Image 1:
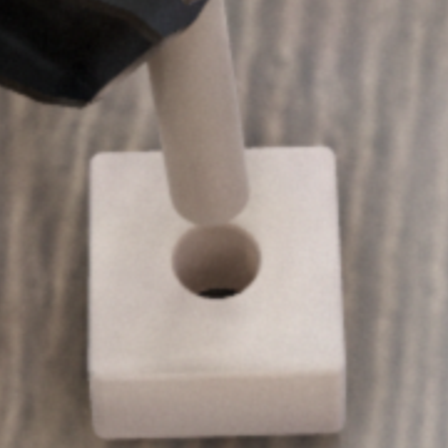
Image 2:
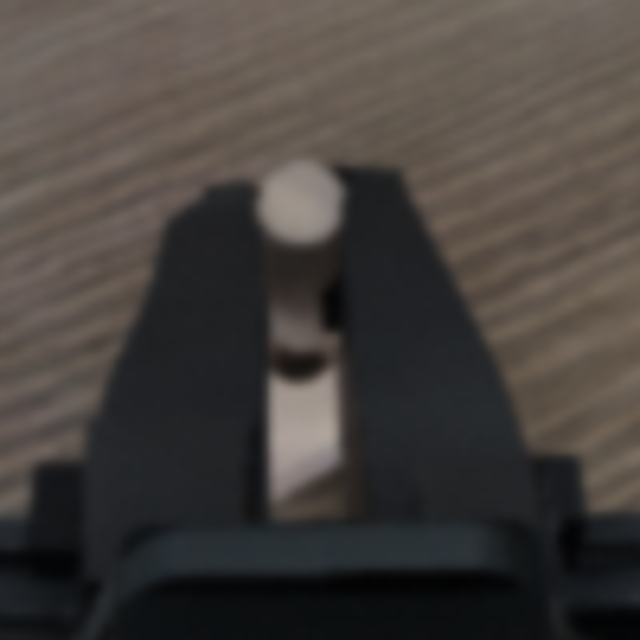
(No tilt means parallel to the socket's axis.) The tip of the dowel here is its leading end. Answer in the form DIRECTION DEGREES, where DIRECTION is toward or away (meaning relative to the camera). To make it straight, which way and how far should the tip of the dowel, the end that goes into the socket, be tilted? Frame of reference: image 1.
away 2
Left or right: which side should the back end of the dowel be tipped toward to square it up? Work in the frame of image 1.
Right
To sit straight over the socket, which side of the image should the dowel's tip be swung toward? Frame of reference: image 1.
Left
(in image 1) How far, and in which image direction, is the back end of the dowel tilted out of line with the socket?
3° to the left
